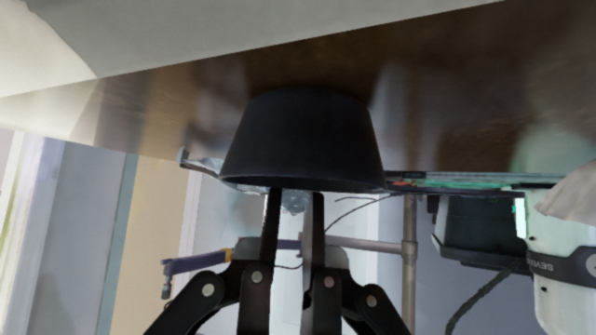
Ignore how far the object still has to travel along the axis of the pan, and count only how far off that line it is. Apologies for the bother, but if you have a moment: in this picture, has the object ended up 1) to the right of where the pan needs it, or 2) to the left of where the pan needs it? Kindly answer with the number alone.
2
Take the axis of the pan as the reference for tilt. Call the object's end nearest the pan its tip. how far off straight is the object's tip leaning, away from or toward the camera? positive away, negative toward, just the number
+26°
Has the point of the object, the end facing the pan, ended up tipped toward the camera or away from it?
Away from it
